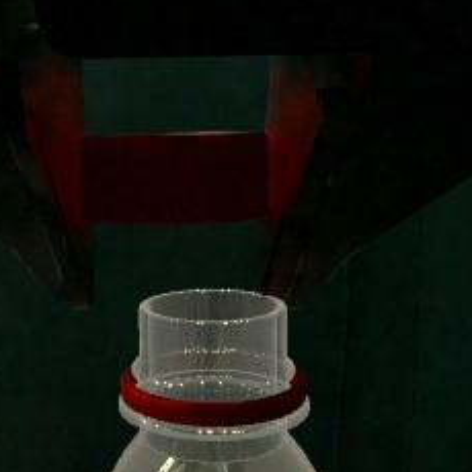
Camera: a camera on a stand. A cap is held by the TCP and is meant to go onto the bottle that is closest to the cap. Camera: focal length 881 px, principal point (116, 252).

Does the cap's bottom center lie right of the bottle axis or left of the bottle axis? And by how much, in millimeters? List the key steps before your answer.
Bottom at (174, 214), bottle at (211, 304)
Gap along the axis ≈ 15.3 mm
Pushed straight on, it lands at (175, 303)
Its miss has a component of 36.2 px left
Scale that way ≈ 5.93 px/mm
Offset = 36.2 / 5.93 = 6.1 mm
Answer: Left, 6.1 mm
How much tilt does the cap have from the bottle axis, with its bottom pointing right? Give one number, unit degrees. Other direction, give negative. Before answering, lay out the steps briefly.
Bottom at (174, 214)
10 mm back along its center line: (173, 154)
If it were straight, that would be at (173, 154)
The difference has a component of 0.1 px right
At about 6.06 px/mm, that's 0.1 / 6.06 = 0.0 mm
Its top leans asin(0.0 / 10) = 0° that way
Answer: 0
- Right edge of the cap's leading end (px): (270, 212)
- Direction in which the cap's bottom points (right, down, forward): [0.03, 0.99, 0.14]
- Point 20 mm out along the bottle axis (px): (210, 185)
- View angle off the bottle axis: 77 degrees
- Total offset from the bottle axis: 6.1 mm
